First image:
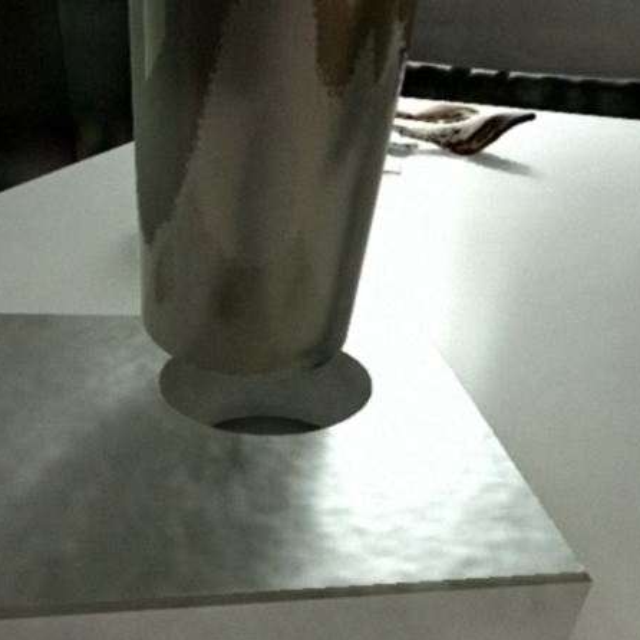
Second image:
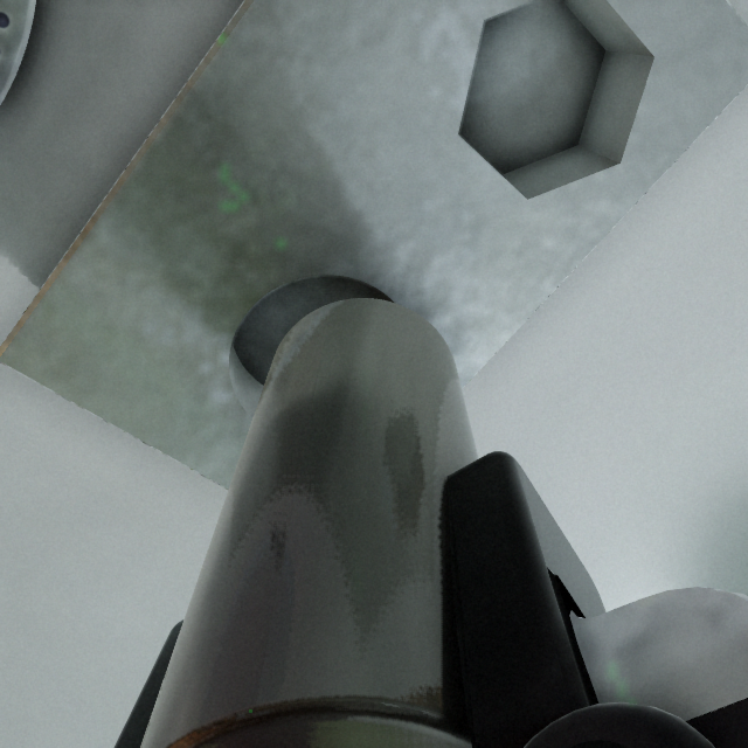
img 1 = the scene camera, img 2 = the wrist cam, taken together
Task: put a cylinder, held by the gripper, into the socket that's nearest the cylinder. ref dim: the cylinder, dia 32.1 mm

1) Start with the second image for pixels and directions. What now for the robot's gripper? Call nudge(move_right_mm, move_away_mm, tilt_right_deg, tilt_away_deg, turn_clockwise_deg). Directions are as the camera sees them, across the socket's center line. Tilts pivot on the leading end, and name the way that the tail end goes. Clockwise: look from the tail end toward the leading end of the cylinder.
nudge(-5.6, -2.4, 9, 5, 0)
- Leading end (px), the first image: (247, 319)
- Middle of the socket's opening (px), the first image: (268, 377)
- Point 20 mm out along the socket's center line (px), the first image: (271, 252)
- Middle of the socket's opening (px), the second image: (324, 364)
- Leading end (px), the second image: (364, 386)
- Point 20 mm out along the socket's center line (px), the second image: (337, 420)
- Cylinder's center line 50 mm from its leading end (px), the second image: (354, 578)
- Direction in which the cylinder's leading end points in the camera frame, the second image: [0.01, -0.40, 0.91]
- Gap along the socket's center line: 7.5 mm
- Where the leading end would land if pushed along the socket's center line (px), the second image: (357, 367)
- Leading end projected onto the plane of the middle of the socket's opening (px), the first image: (247, 361)

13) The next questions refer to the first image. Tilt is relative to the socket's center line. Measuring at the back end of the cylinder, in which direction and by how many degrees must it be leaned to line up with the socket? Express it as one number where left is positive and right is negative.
+4°

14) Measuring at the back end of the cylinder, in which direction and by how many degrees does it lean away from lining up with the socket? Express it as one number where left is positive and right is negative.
-4°
